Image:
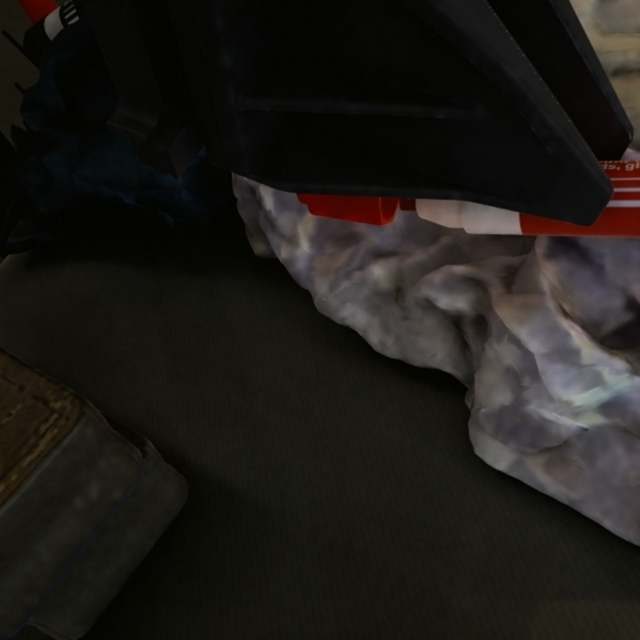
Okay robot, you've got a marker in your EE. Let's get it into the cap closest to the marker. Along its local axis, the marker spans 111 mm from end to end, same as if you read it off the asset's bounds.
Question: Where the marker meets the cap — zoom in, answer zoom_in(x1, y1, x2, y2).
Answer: zoom_in(360, 140, 480, 260)
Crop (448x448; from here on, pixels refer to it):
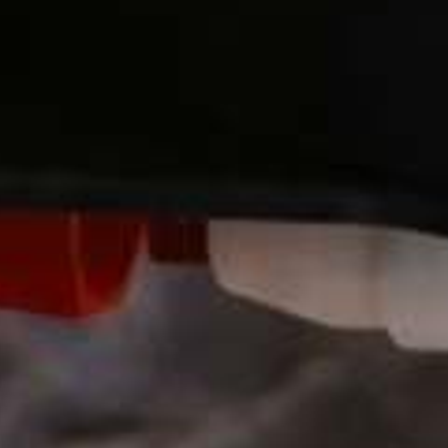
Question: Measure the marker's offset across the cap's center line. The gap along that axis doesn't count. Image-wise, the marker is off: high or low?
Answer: Low
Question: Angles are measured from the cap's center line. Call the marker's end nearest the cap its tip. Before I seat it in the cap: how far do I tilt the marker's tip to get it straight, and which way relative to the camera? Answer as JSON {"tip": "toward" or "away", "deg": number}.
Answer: {"tip": "toward", "deg": 4}
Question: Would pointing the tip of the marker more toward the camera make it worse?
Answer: No
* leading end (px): (151, 226)
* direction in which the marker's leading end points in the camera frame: [-0.86, -0.09, 0.49]
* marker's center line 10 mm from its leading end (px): (283, 225)
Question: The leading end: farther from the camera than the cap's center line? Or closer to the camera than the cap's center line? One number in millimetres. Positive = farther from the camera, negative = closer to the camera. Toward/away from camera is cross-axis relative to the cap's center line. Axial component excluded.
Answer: 0.8
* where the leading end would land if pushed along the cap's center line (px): (115, 222)
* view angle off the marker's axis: 67°
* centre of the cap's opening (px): (113, 201)
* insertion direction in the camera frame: [-0.89, -0.19, 0.41]
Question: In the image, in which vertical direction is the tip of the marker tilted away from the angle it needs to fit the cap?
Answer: Down
